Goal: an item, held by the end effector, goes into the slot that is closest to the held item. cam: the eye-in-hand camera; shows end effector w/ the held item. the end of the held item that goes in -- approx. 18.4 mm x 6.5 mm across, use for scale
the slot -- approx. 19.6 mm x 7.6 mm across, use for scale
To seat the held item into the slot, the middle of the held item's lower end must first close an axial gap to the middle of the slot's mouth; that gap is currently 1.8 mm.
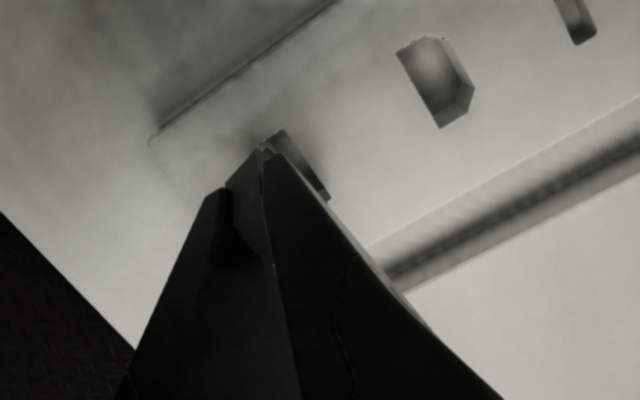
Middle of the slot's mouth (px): (294, 172)
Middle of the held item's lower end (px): (288, 184)
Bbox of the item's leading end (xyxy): [248, 146, 327, 221]
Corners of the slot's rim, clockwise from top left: (255, 146), (283, 128), (332, 198), (305, 214)
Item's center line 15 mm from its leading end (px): (276, 208)
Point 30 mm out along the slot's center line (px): (274, 230)
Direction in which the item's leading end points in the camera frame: [0.09, -0.33, 0.94]
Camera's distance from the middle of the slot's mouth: 10.3 cm
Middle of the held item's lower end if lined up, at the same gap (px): (293, 175)
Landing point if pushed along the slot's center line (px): (289, 182)
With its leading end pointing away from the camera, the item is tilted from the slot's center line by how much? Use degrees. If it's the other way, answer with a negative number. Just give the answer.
1.7
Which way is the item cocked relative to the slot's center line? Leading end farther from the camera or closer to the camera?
Farther
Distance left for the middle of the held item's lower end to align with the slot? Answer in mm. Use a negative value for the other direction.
0
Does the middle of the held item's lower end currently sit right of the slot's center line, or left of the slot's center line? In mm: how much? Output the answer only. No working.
0 mm
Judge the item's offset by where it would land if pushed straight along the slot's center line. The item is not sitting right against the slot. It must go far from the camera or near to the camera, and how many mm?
Near to the camera, by 3 mm.
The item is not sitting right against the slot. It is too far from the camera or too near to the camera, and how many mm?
Too far from the camera, by 3 mm.
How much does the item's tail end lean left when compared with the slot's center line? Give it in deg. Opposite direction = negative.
2.3
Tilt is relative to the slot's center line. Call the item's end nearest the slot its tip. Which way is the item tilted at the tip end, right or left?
Right
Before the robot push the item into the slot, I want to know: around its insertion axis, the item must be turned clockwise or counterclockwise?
Clockwise
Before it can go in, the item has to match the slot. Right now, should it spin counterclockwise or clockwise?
clockwise
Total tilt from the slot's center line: 2.9 degrees
